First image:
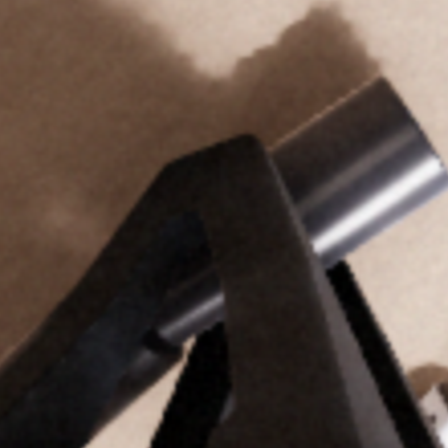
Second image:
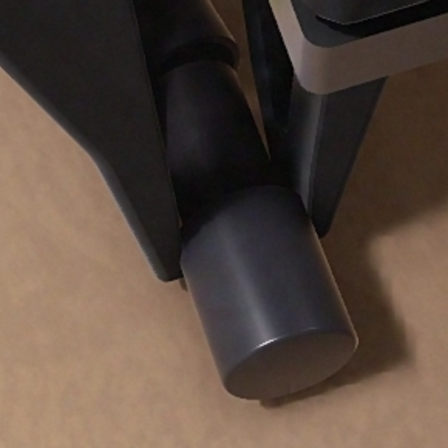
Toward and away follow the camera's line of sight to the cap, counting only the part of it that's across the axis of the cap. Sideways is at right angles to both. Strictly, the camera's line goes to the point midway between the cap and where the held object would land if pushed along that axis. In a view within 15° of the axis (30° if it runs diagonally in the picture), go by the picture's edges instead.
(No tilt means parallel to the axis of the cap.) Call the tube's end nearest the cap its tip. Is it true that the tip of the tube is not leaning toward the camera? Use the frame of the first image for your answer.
No
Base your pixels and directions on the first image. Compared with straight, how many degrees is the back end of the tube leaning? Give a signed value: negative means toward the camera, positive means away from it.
+4°
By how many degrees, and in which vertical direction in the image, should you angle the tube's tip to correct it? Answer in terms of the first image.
9° down
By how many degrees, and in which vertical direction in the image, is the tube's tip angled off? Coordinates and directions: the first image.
9° up
